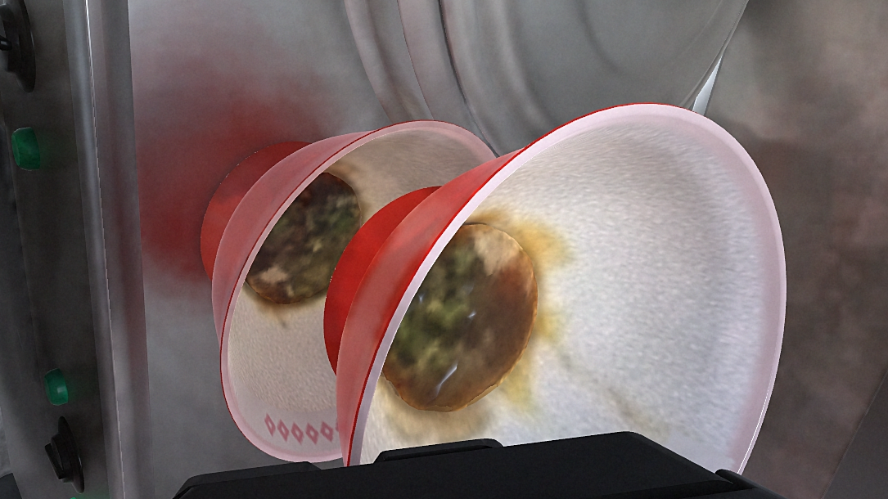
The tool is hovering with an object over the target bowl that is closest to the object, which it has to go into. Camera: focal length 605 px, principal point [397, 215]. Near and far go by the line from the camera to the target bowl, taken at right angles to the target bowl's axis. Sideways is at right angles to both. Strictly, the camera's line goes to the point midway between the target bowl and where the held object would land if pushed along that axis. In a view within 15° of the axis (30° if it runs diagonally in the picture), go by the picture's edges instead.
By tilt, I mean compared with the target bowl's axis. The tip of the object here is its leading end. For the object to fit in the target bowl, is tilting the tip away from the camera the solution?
No
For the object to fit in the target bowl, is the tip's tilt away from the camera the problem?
Yes
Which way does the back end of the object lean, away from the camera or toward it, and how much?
Toward the camera, 16 degrees.
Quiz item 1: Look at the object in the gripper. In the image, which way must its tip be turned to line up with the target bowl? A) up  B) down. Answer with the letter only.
A
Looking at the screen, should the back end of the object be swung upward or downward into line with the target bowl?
downward
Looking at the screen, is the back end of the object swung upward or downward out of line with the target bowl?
upward
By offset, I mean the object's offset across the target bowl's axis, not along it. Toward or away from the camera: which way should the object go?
Away from the camera
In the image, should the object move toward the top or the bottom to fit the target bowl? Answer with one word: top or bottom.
bottom
